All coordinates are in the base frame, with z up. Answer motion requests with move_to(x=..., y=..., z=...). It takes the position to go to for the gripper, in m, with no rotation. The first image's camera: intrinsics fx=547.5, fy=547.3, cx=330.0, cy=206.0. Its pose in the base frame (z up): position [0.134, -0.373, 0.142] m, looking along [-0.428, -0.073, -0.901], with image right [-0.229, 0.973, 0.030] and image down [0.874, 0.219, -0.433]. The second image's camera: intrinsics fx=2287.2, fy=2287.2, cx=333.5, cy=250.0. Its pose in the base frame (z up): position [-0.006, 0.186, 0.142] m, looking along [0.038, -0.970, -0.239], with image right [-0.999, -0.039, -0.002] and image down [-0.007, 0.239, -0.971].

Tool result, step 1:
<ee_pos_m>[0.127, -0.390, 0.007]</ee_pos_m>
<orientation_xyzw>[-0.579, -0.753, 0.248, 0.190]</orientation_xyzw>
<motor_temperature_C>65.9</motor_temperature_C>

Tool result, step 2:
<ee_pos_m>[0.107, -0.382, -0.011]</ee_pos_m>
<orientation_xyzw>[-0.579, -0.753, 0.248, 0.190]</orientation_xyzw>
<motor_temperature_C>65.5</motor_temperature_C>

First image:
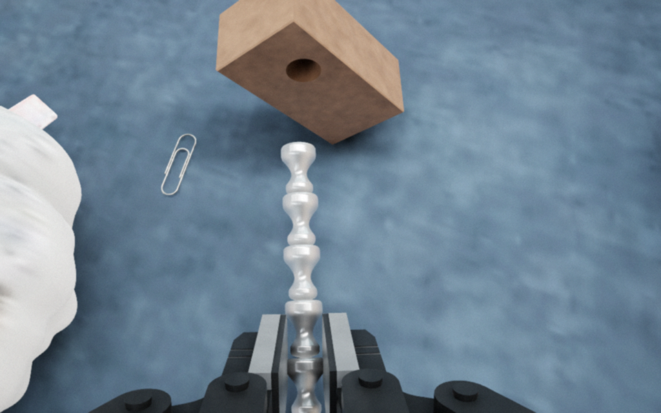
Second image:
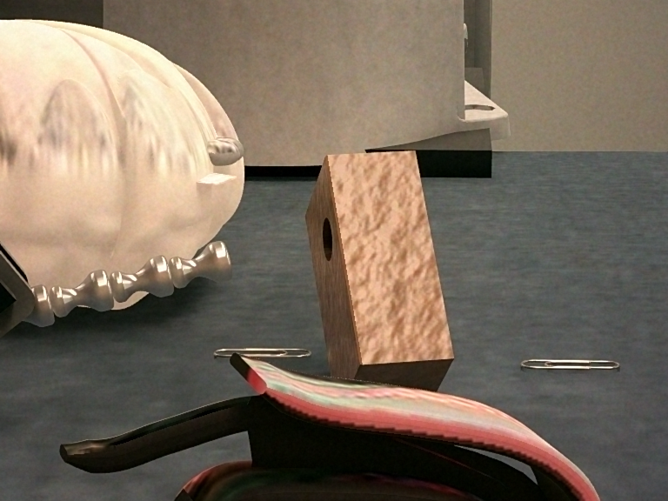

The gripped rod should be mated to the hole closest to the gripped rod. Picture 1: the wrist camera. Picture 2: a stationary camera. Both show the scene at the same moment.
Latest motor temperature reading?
65.5 C

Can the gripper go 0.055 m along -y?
move_to(x=0.107, y=-0.437, z=-0.011)

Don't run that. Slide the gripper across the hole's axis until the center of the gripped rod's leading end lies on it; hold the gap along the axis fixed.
move_to(x=0.106, y=-0.380, z=-0.006)

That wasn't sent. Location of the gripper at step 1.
[0.127, -0.390, 0.007]
